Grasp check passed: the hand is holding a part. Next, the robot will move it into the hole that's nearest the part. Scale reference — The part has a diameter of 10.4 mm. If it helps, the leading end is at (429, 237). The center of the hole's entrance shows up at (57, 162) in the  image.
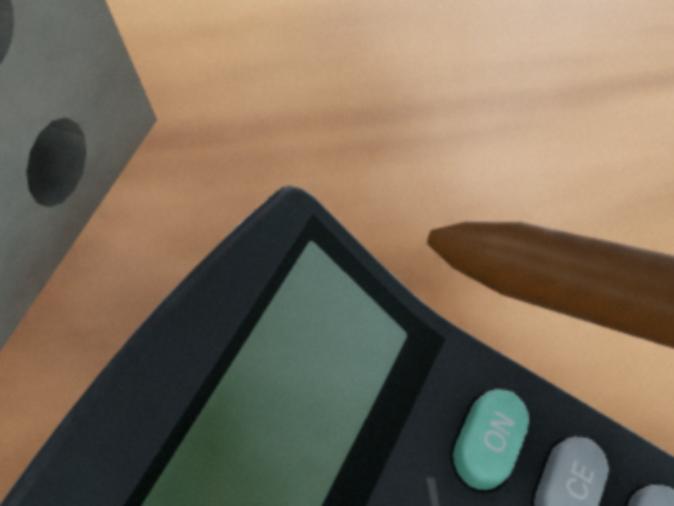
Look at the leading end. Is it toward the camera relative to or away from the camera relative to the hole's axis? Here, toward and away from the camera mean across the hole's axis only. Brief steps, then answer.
Leading end at (429, 237), hole at (57, 162)
Gap along the axis ≈ 54.7 mm
Pushed straight in, it lands at (71, 134)
Its miss has a component of 5.2 px away from the camera
Scale that way ≈ 4.32 px/mm
Offset = 5.2 / 4.32 = 1.2 mm
So: away

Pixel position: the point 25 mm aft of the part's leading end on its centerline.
(640, 293)

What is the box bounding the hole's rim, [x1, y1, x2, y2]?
[27, 118, 86, 206]

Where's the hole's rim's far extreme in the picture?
(83, 169)

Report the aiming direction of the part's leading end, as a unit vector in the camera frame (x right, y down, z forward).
[-0.89, -0.27, 0.37]

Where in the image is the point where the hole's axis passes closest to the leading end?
(416, 271)

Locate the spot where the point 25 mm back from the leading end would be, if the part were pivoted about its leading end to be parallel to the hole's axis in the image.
(638, 297)
